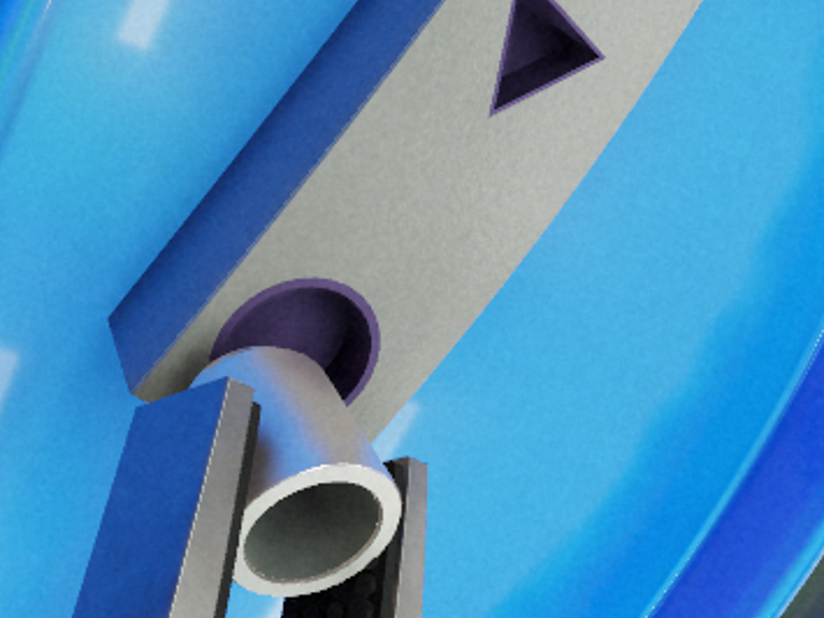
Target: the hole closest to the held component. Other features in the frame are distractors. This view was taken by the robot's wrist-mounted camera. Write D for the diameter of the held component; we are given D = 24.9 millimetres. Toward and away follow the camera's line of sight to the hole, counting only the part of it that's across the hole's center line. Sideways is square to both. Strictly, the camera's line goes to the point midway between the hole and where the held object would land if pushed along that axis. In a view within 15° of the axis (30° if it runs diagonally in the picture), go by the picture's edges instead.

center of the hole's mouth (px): (297, 359)
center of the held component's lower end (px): (248, 400)
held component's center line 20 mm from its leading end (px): (288, 482)
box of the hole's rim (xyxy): [218, 287, 371, 426]
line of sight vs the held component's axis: 40°
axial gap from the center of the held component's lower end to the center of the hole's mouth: 3.8 mm
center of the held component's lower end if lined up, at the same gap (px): (304, 371)
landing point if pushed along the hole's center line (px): (242, 388)

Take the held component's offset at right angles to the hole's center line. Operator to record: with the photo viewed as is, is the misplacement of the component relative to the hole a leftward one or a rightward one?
Leftward

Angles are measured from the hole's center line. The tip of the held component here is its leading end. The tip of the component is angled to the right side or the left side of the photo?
It is angled to the right side.

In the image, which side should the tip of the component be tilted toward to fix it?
Left

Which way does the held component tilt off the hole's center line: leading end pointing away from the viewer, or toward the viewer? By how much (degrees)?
3° toward

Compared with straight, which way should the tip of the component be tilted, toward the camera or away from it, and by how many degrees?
Away from the camera, 3°
